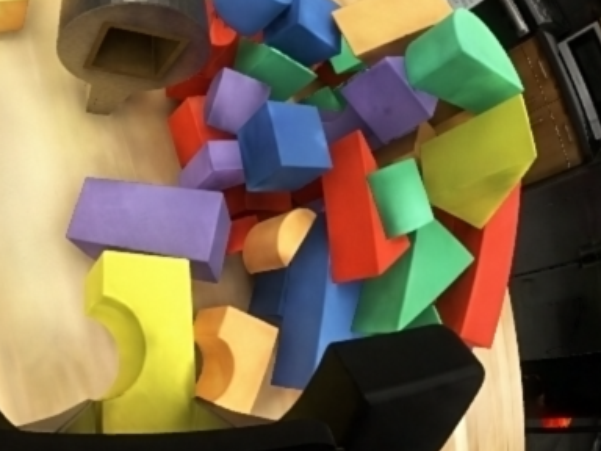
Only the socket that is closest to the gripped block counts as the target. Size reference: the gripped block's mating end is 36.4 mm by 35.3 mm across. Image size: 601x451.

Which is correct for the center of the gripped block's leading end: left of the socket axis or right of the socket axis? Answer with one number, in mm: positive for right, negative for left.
-0.5

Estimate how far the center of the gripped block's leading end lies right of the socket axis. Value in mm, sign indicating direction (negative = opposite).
-0.5

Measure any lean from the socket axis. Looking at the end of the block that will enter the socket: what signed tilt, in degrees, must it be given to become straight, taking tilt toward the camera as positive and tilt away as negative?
13°

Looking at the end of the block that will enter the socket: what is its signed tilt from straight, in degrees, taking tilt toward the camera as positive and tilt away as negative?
-13°

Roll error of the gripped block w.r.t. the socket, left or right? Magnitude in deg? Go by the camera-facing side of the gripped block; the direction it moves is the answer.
1° left

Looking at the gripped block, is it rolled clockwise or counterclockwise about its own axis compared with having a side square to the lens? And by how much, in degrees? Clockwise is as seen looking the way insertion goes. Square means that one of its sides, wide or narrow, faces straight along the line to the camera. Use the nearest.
19° clockwise

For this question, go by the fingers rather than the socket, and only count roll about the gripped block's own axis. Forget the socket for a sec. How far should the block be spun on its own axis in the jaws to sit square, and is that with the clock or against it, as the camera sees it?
19 degrees against the clock
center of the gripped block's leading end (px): (134, 268)
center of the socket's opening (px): (134, 53)
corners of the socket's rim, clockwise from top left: (109, 26), (181, 41), (154, 77), (90, 65)
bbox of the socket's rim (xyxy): [90, 26, 181, 77]
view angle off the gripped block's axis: 70°
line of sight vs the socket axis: 55°
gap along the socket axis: 109.5 mm
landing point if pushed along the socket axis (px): (133, 53)
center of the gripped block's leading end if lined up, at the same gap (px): (135, 268)
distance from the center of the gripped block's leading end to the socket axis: 0.7 mm
